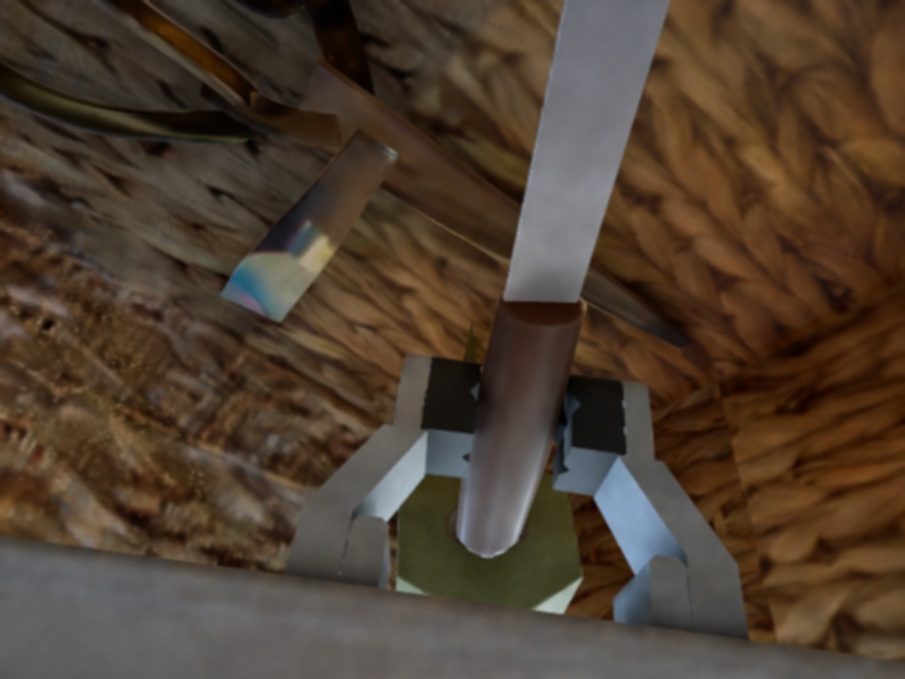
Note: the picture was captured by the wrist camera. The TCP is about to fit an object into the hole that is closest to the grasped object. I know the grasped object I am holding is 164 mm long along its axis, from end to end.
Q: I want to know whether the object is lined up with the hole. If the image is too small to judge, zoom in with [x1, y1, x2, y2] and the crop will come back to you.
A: [350, 389, 640, 679]
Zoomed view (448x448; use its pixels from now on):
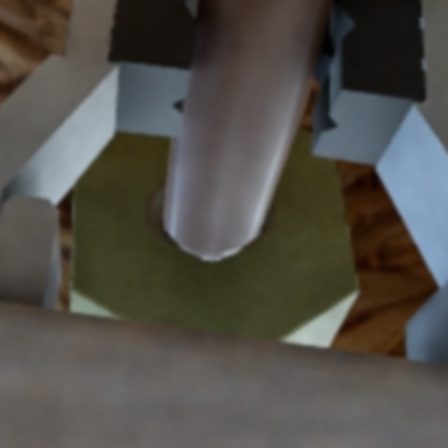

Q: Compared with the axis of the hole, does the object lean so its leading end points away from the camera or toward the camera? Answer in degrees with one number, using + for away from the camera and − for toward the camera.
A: 0.5

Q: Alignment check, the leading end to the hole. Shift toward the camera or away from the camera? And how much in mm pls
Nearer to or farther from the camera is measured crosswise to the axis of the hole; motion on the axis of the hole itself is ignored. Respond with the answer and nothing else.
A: away, 12.7 mm

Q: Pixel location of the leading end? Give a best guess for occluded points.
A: [210, 232]

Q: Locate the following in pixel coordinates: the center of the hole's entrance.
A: [211, 210]

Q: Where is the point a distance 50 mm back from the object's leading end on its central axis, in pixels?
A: [251, 61]

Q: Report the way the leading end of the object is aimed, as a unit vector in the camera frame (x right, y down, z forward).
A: [-0.07, 0.68, 0.73]

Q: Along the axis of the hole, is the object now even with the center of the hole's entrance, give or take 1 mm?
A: no

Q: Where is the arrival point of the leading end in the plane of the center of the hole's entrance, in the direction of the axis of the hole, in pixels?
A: [200, 273]
